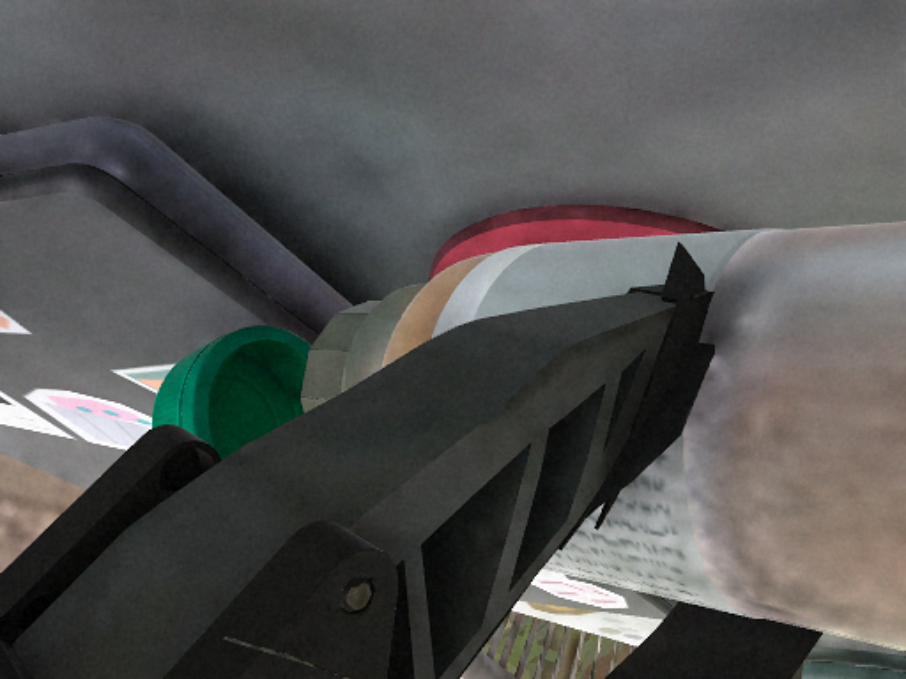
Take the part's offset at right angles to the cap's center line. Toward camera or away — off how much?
5.9 mm away from the camera.

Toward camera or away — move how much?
5.9 mm toward the camera.

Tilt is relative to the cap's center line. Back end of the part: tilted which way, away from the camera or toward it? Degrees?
Toward the camera, 5°

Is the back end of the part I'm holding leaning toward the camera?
Yes.

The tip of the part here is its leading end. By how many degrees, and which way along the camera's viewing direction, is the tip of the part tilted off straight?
5° away from the camera

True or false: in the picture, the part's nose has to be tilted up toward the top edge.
False

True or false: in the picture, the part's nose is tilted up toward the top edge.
True
